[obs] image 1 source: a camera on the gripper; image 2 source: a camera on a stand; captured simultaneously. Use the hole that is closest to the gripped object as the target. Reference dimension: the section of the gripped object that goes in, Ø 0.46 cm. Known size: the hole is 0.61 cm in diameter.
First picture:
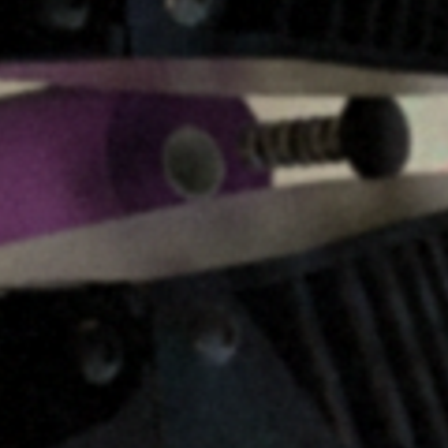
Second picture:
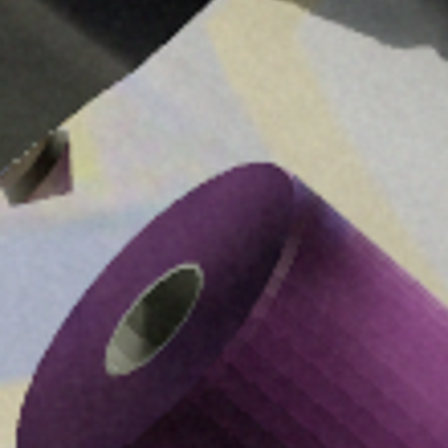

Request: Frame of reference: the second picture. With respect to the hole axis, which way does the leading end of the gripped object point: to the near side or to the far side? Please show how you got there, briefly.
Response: If it were straight, the gripped object would be seen about 69° from end-on
It's seen about 77° from end-on
Its rear end leans 77 - 69 = 8° to the far side, so its leading end points to the near side
Answer: Near side

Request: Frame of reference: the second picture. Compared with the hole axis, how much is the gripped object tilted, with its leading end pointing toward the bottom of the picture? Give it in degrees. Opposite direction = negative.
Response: -3
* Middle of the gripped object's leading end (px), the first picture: (235, 148)
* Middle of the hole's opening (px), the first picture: (193, 163)
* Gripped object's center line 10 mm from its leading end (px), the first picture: (334, 139)
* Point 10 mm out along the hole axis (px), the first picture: (278, 148)
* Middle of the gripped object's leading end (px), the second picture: (72, 193)
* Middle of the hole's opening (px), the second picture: (153, 319)
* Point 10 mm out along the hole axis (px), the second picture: (2, 191)
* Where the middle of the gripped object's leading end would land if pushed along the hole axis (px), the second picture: (194, 296)
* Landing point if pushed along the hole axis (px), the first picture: (166, 161)

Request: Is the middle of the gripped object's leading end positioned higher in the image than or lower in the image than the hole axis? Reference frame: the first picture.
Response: Higher

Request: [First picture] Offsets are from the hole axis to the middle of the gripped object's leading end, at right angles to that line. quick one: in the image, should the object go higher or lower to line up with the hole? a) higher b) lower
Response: b
